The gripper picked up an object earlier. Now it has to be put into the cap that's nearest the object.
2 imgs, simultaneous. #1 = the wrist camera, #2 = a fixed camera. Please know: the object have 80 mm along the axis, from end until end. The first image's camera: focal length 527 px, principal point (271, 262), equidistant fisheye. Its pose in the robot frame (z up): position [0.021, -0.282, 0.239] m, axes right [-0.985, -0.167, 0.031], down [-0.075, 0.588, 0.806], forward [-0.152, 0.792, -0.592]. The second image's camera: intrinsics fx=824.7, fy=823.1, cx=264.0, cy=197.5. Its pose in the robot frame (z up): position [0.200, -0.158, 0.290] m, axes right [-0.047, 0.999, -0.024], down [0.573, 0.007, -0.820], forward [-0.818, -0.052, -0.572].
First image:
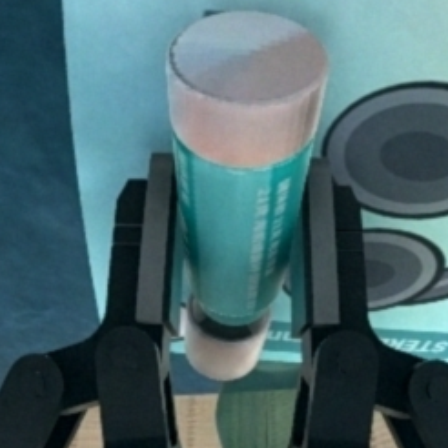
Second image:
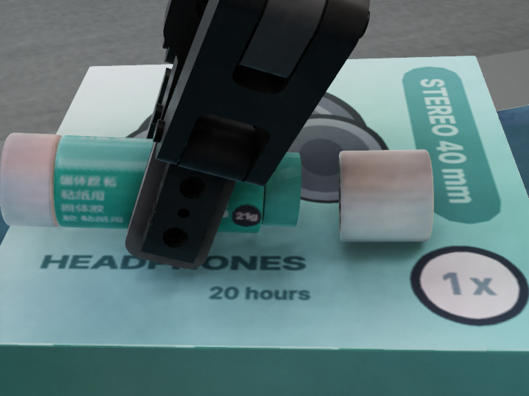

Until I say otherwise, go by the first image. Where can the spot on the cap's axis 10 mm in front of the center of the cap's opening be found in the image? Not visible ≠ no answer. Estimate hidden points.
(233, 288)
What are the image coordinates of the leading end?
(234, 291)
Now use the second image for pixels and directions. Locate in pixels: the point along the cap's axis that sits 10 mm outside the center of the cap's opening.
(304, 197)
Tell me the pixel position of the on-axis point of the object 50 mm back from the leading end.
(118, 183)
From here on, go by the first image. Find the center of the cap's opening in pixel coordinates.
(229, 307)
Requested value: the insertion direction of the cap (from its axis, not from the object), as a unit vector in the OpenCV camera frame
[-0.17, 0.61, 0.78]
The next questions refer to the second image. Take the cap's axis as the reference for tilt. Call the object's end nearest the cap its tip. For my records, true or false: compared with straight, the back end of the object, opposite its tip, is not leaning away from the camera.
True
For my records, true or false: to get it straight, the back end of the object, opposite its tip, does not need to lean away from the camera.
False
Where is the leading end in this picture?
(297, 189)
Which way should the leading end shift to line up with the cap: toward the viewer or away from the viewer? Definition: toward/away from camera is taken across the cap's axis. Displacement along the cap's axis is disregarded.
Away
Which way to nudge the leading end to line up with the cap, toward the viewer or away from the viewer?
Away
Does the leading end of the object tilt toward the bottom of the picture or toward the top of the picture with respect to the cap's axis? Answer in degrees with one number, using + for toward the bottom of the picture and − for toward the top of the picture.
2.9
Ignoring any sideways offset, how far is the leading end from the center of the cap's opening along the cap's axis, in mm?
12 mm
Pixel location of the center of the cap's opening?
(339, 196)
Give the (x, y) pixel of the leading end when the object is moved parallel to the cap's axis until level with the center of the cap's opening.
(339, 189)
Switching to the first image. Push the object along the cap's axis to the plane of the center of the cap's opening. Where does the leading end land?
(230, 314)
